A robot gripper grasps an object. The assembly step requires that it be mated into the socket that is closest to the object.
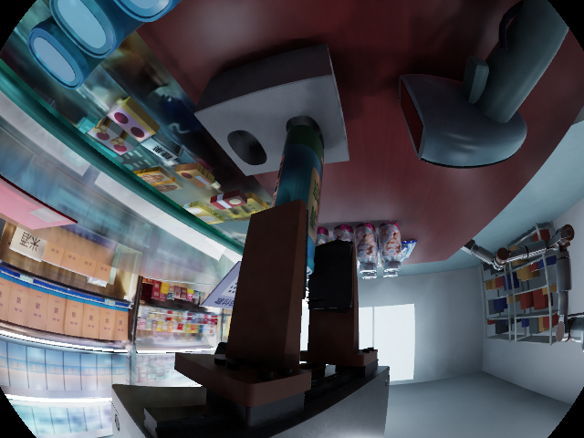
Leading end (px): (306, 146)
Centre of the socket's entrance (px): (305, 137)
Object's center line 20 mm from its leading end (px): (302, 171)
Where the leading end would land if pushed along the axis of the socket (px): (306, 138)
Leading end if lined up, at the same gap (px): (305, 146)
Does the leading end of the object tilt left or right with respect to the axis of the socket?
Right
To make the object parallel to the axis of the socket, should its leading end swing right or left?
Left
